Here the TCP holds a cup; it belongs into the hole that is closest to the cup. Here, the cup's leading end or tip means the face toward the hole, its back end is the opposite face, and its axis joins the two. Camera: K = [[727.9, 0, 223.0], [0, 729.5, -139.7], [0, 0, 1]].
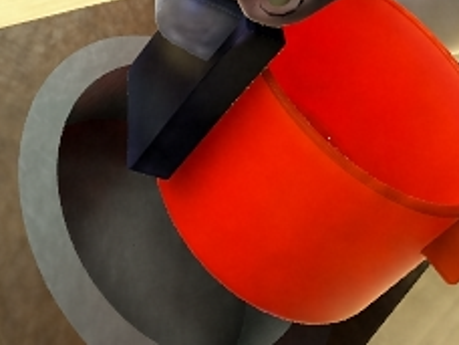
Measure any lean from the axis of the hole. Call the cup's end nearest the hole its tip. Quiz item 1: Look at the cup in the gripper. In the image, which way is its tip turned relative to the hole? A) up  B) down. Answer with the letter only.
B
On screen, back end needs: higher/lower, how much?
Lower, 5.5°
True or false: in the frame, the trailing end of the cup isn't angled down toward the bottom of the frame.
True
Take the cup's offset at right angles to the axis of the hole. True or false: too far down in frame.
True
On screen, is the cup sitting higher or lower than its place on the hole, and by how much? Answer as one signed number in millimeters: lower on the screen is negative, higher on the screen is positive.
-8.0 mm
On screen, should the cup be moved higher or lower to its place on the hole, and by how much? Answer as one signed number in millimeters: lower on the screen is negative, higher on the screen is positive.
+8.0 mm
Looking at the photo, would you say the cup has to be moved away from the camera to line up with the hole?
No
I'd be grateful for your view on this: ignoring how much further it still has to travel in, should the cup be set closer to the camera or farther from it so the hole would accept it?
closer
